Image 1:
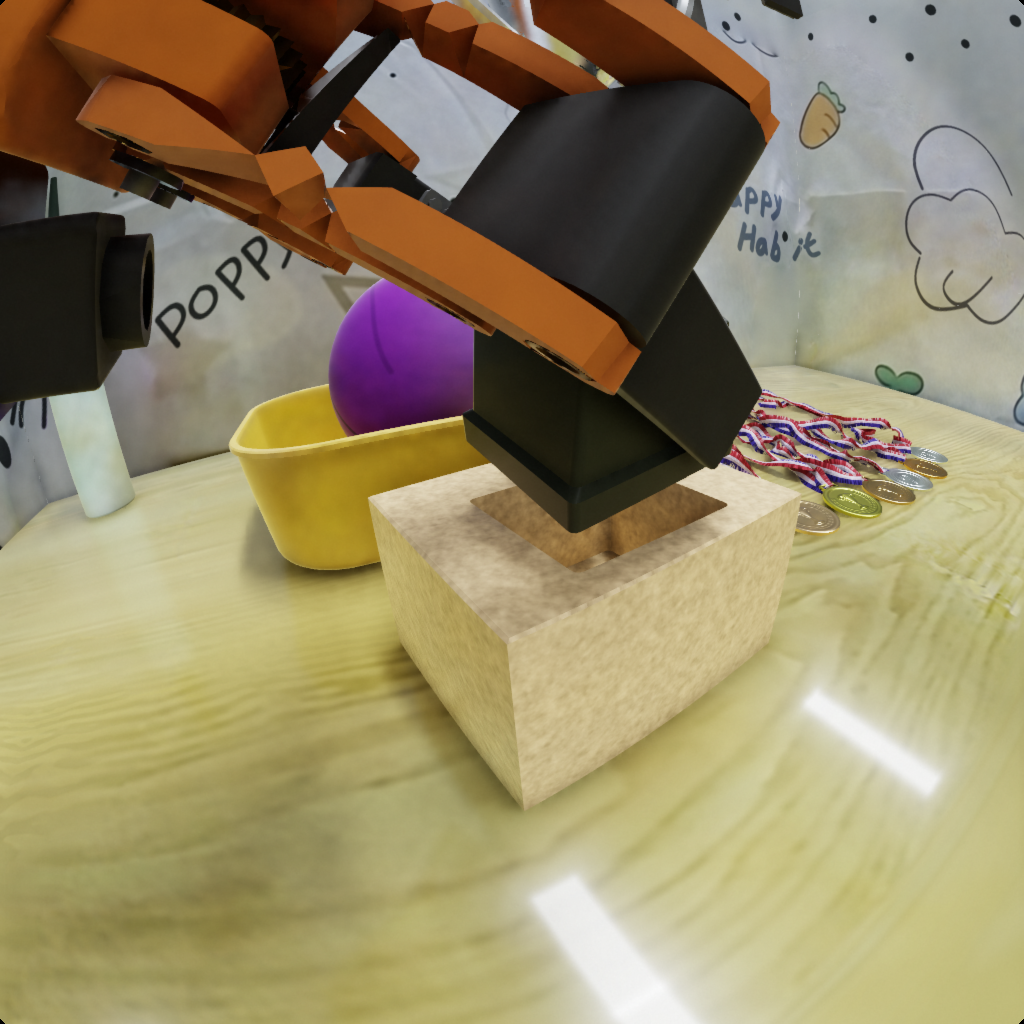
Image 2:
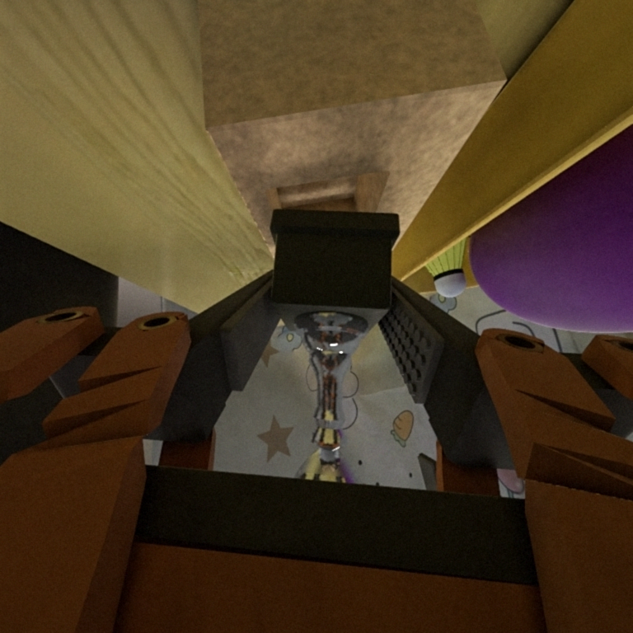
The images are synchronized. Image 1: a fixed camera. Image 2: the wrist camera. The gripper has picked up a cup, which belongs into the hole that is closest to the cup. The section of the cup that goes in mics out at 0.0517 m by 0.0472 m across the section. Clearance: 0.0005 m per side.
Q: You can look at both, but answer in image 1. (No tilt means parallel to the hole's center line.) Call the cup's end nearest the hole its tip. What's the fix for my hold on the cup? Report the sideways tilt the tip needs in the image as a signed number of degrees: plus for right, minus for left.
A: 2°

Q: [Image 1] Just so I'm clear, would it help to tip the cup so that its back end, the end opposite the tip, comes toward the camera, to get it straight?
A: No

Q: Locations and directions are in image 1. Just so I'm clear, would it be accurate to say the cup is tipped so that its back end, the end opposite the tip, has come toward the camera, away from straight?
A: Yes

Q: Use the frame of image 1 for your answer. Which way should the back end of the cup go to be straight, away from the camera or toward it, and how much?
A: Away from the camera, 14 degrees.
